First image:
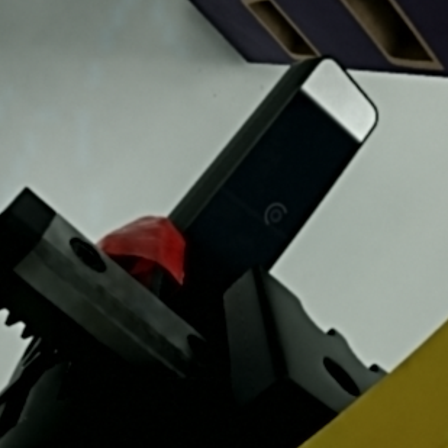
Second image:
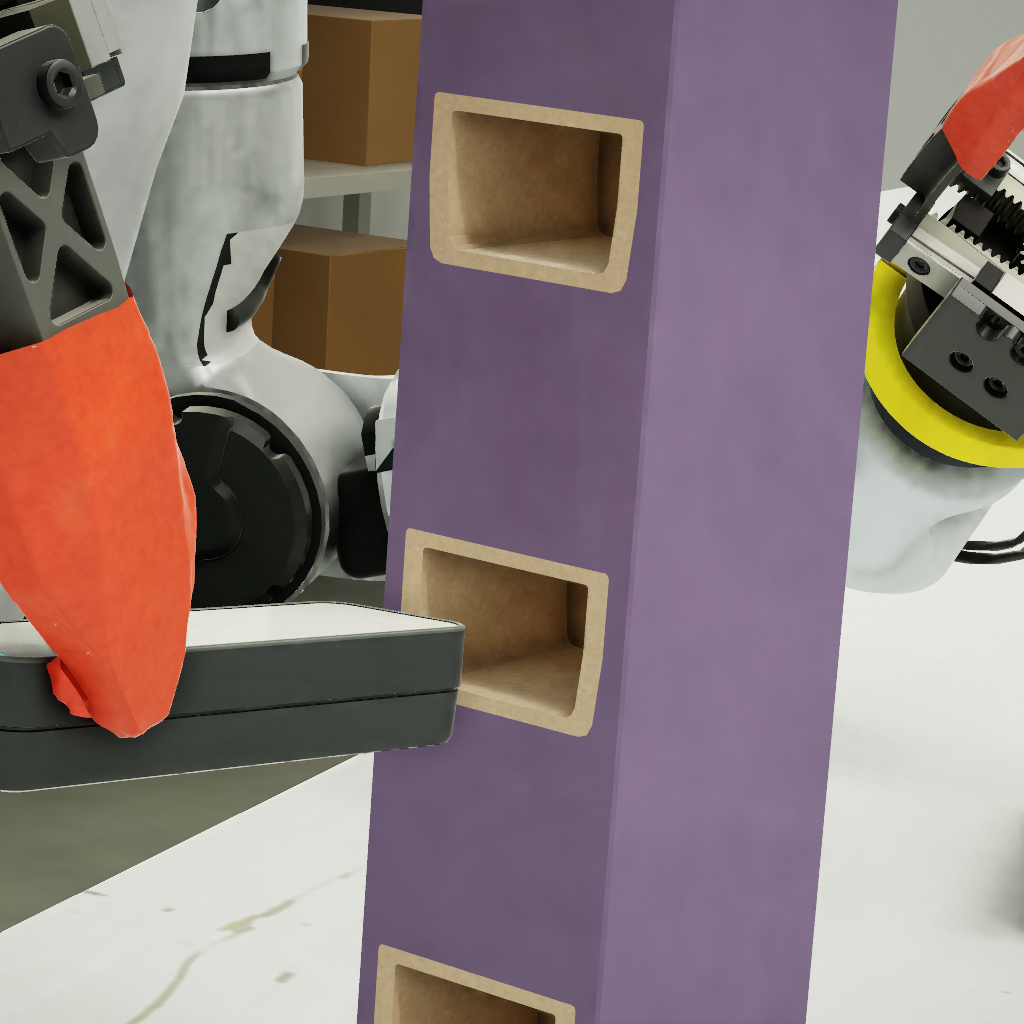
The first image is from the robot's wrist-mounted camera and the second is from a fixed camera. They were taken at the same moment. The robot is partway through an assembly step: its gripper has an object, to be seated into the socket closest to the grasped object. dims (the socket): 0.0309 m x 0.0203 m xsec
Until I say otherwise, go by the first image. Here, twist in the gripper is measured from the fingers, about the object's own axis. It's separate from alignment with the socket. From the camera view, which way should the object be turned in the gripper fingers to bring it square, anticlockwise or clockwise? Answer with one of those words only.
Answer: anticlockwise

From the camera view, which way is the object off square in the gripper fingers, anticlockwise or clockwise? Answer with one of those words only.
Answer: clockwise

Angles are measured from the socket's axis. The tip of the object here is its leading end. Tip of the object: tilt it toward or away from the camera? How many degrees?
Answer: Toward, 5°

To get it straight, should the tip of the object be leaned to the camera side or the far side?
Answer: Lean it 5° to the camera side.

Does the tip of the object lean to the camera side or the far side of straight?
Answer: It leans to the far side, by 5°.

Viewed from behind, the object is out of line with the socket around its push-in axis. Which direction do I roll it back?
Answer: Clockwise

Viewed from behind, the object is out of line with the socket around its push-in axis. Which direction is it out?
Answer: Counterclockwise

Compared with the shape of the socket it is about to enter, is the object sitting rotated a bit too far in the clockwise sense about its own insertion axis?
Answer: No

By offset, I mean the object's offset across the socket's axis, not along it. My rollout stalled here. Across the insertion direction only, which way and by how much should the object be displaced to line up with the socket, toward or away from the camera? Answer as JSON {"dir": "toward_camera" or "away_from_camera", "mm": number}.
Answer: {"dir": "toward_camera", "mm": 2}

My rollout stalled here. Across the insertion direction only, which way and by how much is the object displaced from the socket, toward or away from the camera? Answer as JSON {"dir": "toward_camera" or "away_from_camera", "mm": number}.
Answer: {"dir": "away_from_camera", "mm": 2}
